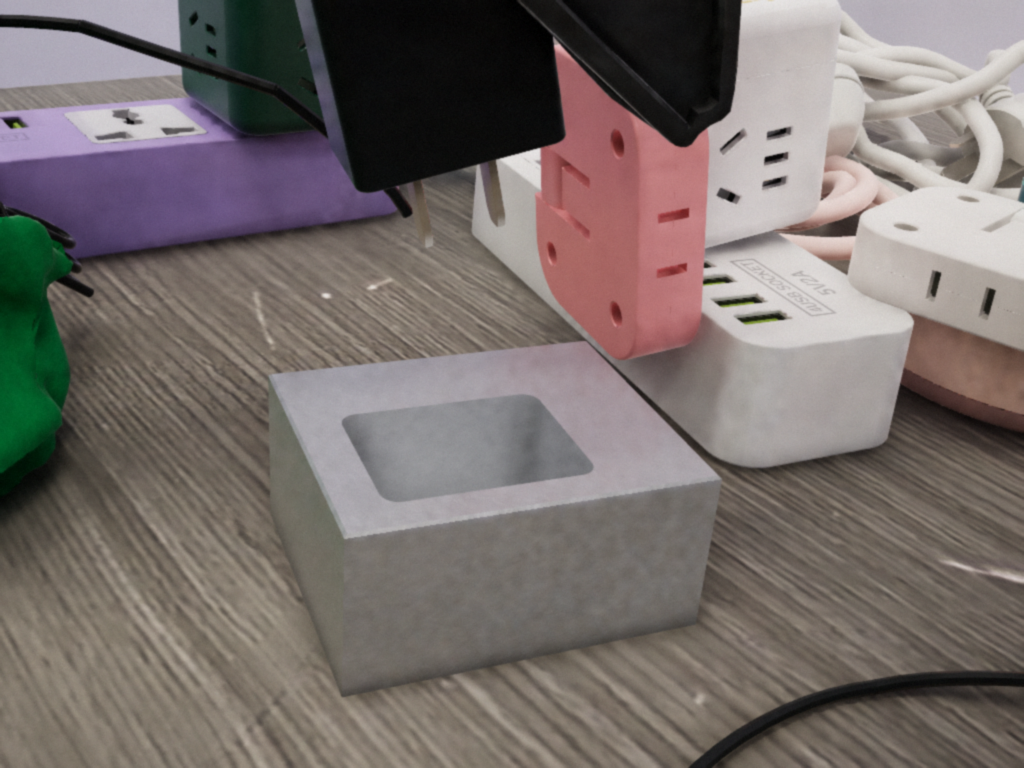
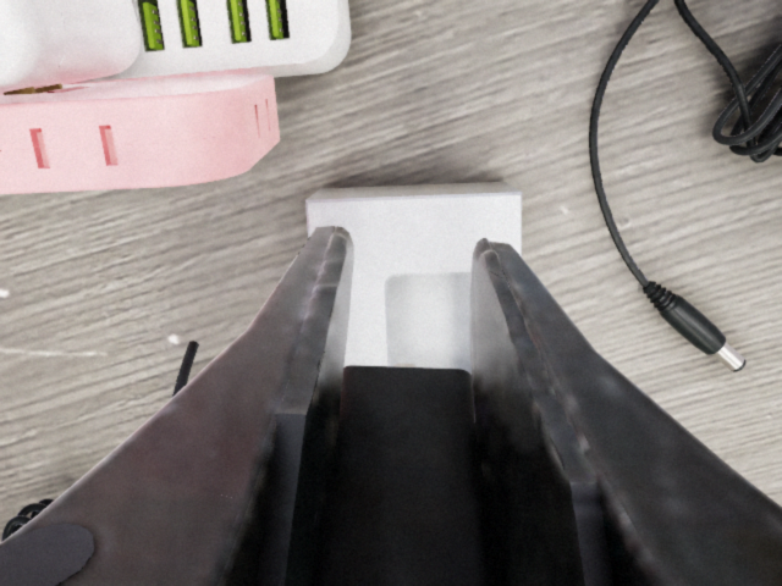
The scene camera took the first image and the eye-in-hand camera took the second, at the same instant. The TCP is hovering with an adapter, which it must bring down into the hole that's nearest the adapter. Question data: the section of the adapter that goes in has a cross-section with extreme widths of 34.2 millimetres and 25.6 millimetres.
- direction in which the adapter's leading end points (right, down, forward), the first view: [0.15, 0.84, 0.52]
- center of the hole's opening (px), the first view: [465, 443]
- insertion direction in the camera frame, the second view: [0.03, -0.24, 0.97]
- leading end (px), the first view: [462, 233]
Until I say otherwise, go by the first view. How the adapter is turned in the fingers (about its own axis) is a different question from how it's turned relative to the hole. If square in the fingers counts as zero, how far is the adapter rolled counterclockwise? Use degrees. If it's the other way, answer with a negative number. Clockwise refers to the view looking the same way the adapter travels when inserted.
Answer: 1.0
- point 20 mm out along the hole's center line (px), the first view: [472, 340]
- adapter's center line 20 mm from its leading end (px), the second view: [402, 450]
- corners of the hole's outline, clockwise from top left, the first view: [337, 416], [533, 392], [600, 472], [384, 504]
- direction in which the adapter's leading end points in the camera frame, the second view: [0.03, -0.46, 0.89]
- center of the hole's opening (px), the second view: [441, 341]
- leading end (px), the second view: [404, 389]
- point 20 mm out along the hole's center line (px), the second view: [445, 367]
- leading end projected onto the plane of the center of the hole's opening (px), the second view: [405, 340]
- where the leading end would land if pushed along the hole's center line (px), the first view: [451, 416]
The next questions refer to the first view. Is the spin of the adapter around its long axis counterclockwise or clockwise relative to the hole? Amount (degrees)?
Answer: clockwise, 3.8°
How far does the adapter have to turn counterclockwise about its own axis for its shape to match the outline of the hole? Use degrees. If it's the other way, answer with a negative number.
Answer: 3.8
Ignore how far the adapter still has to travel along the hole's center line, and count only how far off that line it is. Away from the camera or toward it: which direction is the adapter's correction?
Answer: Toward the camera.
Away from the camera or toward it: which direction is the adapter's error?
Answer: Away from the camera.
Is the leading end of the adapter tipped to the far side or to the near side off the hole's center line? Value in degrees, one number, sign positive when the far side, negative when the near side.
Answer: 4.2
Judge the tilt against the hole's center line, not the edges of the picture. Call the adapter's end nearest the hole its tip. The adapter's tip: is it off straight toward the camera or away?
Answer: Away, by 4.2°.
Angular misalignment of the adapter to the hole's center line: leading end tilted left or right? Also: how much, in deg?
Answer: right, 13.1°
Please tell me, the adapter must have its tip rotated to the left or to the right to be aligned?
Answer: To the left.
